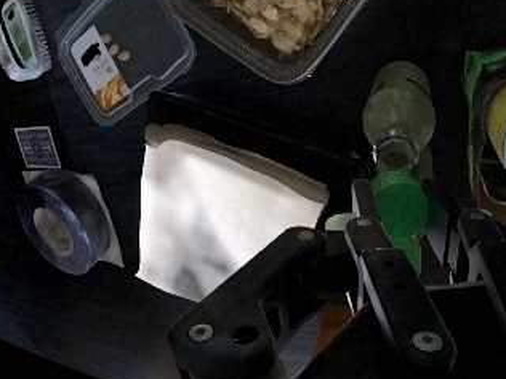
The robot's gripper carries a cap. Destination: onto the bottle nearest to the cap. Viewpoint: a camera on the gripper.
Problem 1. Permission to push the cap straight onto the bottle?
Not yet. Tilt the cap's back end 13° to the left and 11° further from the camera, pivoting on its leading end. Then slide it straight on.
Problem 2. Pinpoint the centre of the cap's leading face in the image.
[391, 197]
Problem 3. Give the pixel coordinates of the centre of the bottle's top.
[394, 166]
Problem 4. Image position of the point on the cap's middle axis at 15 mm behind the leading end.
[398, 210]
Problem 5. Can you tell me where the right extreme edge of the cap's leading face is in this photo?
[419, 198]
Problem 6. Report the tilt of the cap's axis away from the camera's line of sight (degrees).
23°
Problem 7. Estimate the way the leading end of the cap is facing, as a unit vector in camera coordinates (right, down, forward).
[-0.01, -0.31, 0.95]
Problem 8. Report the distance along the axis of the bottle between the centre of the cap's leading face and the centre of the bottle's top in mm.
30.9 mm
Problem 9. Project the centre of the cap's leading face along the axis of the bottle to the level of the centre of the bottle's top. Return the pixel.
[395, 167]
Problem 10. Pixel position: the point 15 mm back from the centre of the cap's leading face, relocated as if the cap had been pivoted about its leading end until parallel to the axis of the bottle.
[389, 216]
